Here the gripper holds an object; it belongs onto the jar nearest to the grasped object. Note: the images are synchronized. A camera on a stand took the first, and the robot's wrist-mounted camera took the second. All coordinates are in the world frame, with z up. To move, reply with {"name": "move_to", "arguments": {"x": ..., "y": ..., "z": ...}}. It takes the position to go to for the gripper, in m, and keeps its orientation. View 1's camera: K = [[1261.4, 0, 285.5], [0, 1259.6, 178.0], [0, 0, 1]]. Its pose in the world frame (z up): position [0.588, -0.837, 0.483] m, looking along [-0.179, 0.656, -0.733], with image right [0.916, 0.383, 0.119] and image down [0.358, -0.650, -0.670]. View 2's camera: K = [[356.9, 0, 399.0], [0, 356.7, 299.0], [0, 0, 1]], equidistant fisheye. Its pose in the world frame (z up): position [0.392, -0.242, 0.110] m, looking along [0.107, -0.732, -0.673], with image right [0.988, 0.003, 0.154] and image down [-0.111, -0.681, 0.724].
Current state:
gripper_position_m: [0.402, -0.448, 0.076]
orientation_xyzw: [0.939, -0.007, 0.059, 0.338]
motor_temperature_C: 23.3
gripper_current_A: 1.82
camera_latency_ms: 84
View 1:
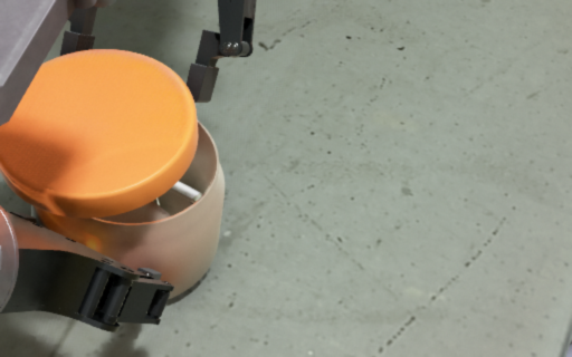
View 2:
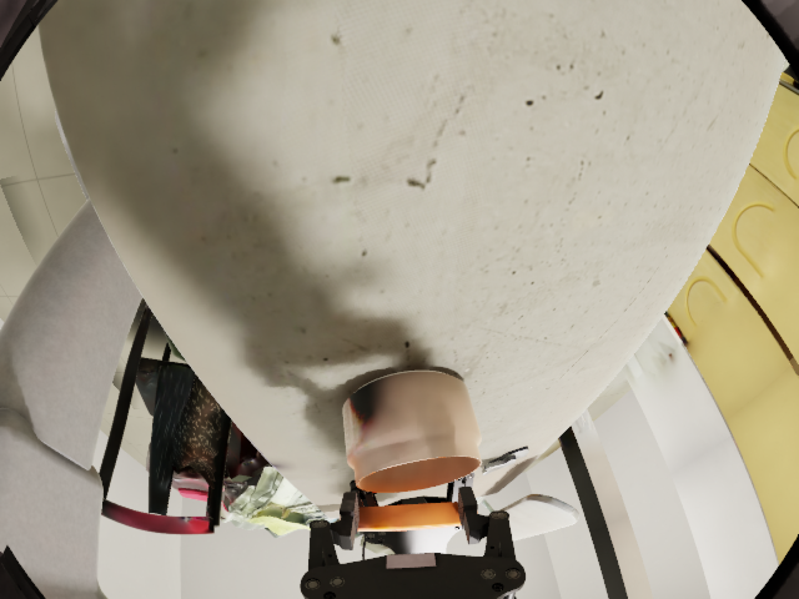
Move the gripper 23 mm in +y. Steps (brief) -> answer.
Now at [0.402, -0.448, 0.076]
Move by [0.000, 0.023, 0.000]
x: 0.402 + 0.000 = 0.402
y: -0.448 + 0.023 = -0.425
z: 0.076 + 0.000 = 0.076
Answer: {"name": "move_to", "arguments": {"x": 0.402, "y": -0.425, "z": 0.076}}
